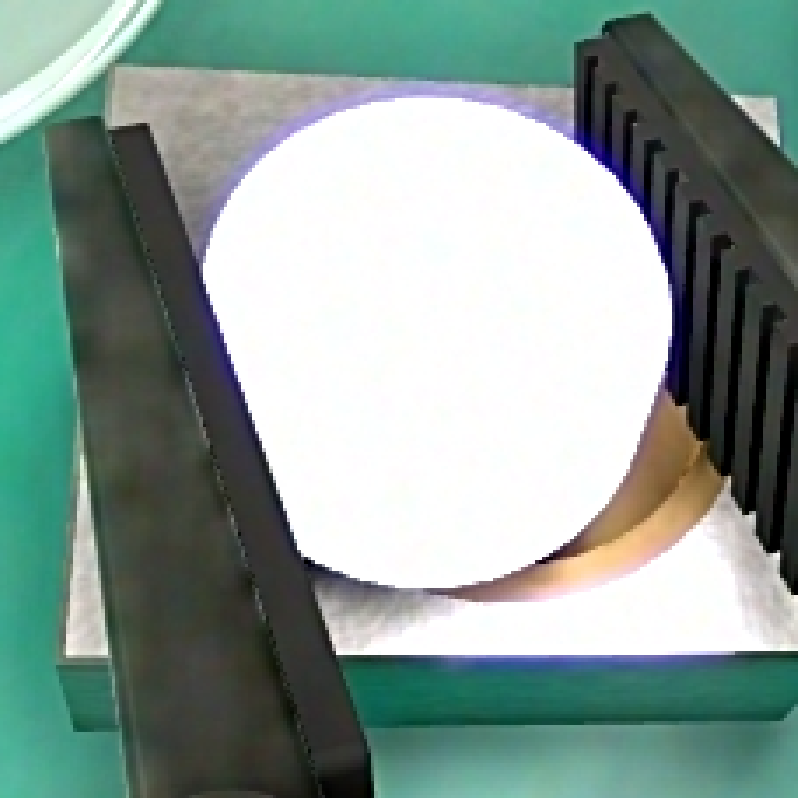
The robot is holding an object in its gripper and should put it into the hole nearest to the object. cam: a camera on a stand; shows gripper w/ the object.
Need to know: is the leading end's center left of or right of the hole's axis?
left
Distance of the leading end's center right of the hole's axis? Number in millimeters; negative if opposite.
-6.0
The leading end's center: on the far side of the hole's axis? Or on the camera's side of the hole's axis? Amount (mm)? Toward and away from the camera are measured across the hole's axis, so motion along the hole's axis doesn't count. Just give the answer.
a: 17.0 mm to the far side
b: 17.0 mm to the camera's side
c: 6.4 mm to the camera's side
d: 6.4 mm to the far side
c
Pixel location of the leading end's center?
[424, 380]
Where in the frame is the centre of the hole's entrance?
[505, 358]
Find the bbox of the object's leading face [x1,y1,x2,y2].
[198, 190, 639, 592]
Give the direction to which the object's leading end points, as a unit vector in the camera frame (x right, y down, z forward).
[-0.18, 0.49, 0.85]
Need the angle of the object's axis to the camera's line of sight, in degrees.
25.3°
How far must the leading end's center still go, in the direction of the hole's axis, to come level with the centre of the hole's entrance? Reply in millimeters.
5.7 mm
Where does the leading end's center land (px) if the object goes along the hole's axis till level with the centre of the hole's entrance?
[418, 408]
